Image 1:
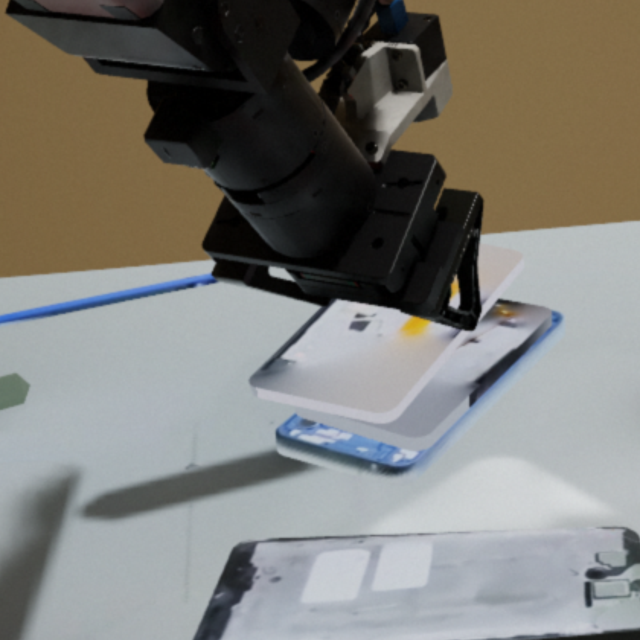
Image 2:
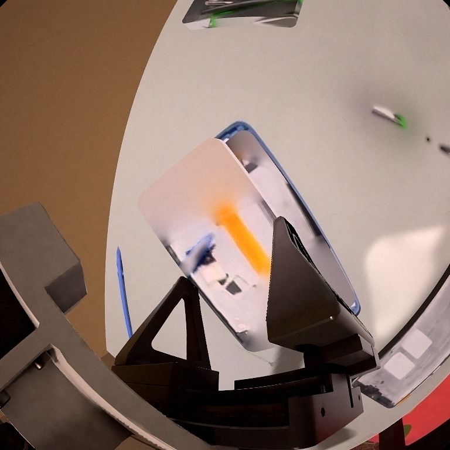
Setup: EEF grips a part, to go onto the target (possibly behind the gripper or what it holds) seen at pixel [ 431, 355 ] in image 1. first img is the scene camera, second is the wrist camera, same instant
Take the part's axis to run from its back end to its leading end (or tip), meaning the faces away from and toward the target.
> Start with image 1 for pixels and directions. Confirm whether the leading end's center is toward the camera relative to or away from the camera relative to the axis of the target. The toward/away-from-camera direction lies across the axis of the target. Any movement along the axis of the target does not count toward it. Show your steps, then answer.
Image 1: leading end at (397, 322), target at (431, 355)
Image 2: leading end at (236, 259), target at (263, 240)
Let g be the gap along the axis, d the offset away from image 1's camera, and s the offset to the right in image 1
s ≈ -16.0 mm
In image 1 it looks 16.8 mm out along the axis: 0.89 g + 0.45 d + 0.01 s = 16.8
In image 2 it looks -1.9 mm across the axis (down is positive): -0.93 d - 0.36 s = -1.9
Solving: g = 14.9 mm, d = 8.2 mm
Answer: away

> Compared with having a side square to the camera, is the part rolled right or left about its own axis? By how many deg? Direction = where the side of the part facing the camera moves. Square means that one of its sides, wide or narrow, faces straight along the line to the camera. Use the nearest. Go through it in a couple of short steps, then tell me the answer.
Across its leading end, its midline runs from (328, 311) to (468, 334)
Square to the camera, that would run from (316, 337) to (477, 307)
So it's rolled about 35° left
Answer: left, 35°

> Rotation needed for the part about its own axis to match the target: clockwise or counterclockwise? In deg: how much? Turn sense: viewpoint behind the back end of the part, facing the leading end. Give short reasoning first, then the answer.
Across its leading end, its midline runs from (328, 311) to (468, 334)
Matched to the target, that would run from (329, 310) to (468, 335)
So it's rolled about 1° counterclockwise
Answer: clockwise, 1°

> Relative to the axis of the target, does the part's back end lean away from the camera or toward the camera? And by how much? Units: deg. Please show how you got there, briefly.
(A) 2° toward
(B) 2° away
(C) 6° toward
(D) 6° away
Leading end at (397, 322)
10 mm back along its center line: (394, 305)
If it were straight, that would be at (396, 304)
The difference has a component of 0.9 px toward the camera
At about 0.87 px/mm, that's 0.9 / 0.87 = 1.0 mm
Its back end leans asin(1.0 / 10) = 6° that way, so its leading end points away from the camera
Answer: C

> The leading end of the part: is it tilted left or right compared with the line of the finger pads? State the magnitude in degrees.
Unclear from this view: somewhere between 20° left and 13° right. I'd look again from closer, or from another side.

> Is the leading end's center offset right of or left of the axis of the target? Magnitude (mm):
left, 16.0 mm

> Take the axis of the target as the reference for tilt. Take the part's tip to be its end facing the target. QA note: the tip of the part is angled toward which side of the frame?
Right

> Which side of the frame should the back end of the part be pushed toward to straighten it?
Right

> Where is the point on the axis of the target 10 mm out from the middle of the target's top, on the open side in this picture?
(430, 337)

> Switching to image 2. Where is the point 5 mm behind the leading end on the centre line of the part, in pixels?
(234, 262)

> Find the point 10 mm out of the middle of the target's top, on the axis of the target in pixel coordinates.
(259, 243)

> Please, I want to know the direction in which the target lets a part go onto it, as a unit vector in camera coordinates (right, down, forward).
[0.41, -0.15, 0.90]

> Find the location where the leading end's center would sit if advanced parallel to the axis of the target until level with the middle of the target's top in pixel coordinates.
(244, 253)

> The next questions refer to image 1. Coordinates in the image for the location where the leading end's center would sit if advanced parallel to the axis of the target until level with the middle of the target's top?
(398, 349)

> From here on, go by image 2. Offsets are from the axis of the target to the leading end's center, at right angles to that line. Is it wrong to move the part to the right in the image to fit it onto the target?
No

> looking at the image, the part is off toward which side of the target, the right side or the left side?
the left side
